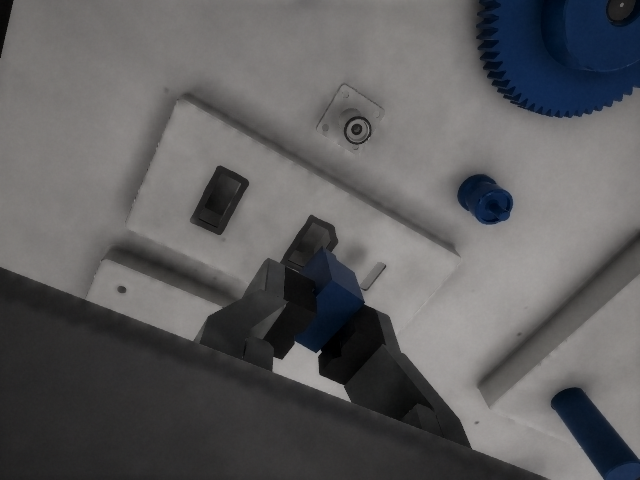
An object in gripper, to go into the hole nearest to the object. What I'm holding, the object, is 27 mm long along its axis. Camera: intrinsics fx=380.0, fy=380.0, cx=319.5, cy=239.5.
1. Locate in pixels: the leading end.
[315, 270]
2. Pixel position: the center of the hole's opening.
[311, 247]
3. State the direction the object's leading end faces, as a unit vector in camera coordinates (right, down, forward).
[-0.10, -0.41, 0.91]
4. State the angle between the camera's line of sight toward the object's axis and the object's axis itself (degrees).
29
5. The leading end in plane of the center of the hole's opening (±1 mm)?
No
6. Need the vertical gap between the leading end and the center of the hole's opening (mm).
15.7
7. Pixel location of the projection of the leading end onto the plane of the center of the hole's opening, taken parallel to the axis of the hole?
[312, 247]
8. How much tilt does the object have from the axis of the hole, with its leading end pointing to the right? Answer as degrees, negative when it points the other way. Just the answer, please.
-2
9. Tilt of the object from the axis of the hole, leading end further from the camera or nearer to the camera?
Further
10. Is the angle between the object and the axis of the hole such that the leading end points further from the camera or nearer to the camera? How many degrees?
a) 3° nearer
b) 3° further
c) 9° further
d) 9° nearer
b
